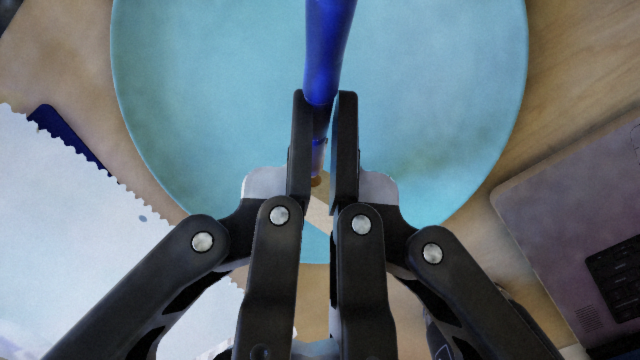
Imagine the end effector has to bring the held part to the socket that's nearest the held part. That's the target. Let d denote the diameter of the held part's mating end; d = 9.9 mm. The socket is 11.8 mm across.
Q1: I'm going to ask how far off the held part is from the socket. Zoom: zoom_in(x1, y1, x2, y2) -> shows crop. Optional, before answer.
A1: zoom_in(280, 110, 380, 210)
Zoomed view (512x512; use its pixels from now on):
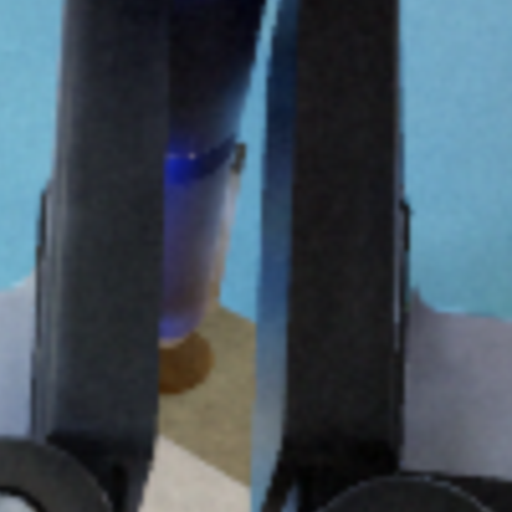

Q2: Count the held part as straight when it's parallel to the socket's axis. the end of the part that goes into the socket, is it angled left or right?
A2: left

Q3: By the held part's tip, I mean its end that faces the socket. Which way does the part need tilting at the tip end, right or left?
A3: Right

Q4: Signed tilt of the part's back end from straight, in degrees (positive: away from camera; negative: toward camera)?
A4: -26°

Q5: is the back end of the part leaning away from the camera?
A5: no
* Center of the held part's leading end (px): (163, 322)
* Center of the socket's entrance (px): (164, 358)
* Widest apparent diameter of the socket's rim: 98 px
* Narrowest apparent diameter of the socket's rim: 72 px
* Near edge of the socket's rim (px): (164, 395)
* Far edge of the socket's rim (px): (165, 323)
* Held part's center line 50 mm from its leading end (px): (182, 144)
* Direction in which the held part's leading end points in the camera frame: [-0.06, 0.28, 0.96]
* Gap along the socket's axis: 6 mm
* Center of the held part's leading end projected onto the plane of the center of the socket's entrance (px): (162, 358)
